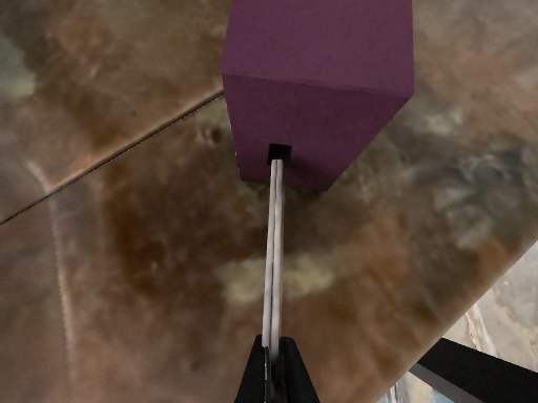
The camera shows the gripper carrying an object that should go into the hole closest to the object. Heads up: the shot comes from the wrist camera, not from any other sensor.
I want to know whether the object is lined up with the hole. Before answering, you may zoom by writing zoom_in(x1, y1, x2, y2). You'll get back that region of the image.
zoom_in(170, 90, 410, 330)
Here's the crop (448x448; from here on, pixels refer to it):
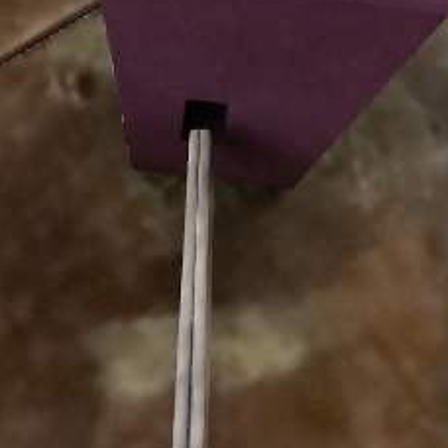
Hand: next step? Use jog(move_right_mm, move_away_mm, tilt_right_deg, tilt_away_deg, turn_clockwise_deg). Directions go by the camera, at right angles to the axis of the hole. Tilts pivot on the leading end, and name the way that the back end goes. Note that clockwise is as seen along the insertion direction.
jog(0.2, -2.5, -4, 1, 9)
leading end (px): (202, 143)
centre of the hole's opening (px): (205, 124)
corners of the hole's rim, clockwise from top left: (184, 98), (236, 105), (223, 146), (180, 140)
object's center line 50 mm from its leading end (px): (192, 406)
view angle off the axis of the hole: 65.5°
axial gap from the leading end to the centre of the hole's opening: 3 mm
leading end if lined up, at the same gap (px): (204, 138)
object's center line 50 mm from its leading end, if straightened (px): (172, 404)
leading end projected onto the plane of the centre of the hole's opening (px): (204, 129)
